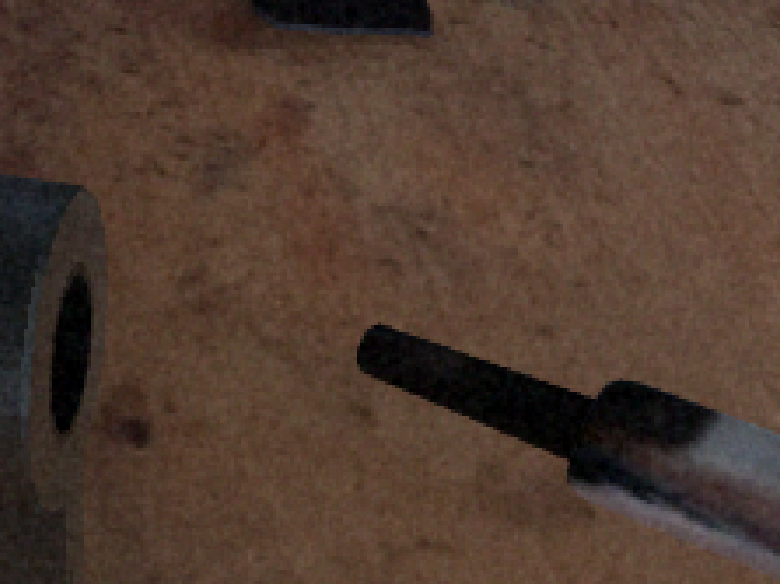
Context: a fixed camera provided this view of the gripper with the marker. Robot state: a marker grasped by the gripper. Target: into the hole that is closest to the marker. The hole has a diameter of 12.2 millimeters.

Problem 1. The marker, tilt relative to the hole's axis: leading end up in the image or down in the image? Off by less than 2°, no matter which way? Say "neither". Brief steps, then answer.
Leading end at (364, 345)
30 mm back along its center line: (741, 492)
If it were straight, that would be at (753, 401)
The difference has a component of 89.1 px down in the image
At about 13.85 px/mm, that's 89.1 / 13.85 = 6.4 mm
Its back end leans asin(6.4 / 30) = 12° that way, so its leading end points up in the image
=> Up
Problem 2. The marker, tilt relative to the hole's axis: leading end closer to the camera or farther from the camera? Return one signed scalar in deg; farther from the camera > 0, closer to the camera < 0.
20
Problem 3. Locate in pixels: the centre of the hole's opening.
(72, 354)
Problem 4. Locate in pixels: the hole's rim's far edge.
(88, 355)
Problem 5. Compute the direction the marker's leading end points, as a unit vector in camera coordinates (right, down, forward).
[-0.87, -0.40, 0.30]
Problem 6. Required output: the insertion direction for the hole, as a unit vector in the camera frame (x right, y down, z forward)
[-0.99, -0.15, 0.02]
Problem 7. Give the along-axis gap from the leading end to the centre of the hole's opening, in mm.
22.3
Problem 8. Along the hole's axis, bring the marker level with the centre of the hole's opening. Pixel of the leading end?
(78, 304)
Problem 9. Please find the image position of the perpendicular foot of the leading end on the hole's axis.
(357, 395)
